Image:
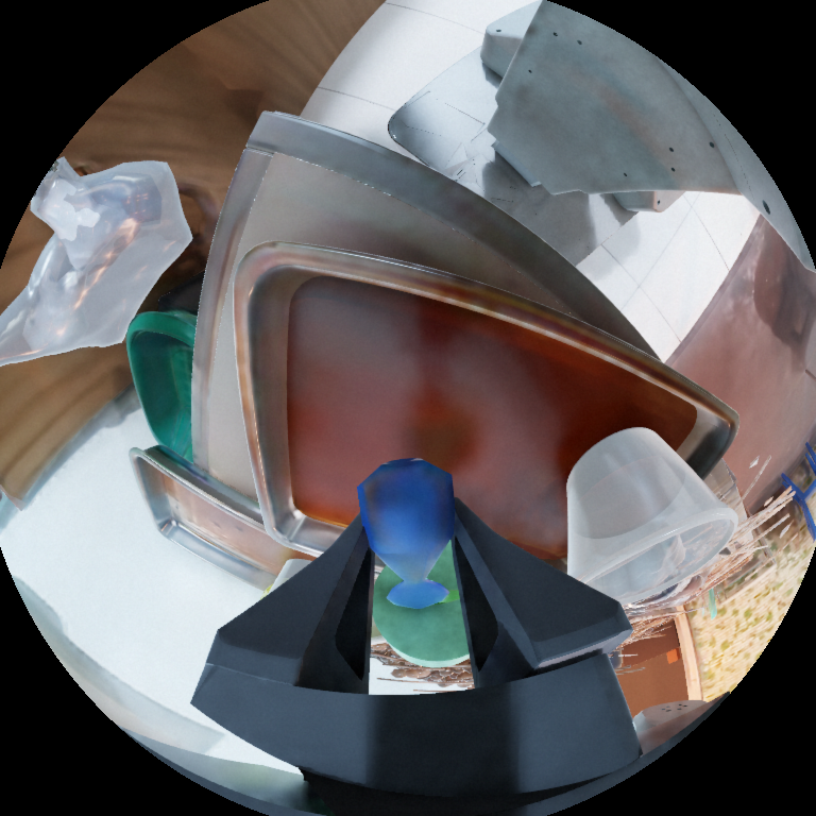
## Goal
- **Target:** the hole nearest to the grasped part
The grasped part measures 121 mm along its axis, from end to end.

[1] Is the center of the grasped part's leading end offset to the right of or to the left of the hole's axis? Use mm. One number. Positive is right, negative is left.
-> -11.0
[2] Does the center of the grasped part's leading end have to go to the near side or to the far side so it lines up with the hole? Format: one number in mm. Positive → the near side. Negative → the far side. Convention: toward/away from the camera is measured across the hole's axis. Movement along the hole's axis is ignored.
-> -5.3
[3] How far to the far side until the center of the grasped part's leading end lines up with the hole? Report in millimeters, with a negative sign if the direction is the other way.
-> +5.3
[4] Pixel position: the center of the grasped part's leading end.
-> [419, 606]
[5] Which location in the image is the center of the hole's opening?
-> [438, 597]
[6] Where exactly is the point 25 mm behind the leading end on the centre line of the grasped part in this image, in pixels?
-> [417, 593]
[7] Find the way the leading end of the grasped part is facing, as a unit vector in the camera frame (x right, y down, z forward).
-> [0.06, 0.82, 0.57]
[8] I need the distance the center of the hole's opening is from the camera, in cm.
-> 18.9 cm
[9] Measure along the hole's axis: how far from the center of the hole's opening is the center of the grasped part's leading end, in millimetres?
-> 1.4 mm
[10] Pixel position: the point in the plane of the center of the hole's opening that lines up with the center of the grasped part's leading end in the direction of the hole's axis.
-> [419, 606]
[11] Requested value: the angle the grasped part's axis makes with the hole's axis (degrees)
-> 0
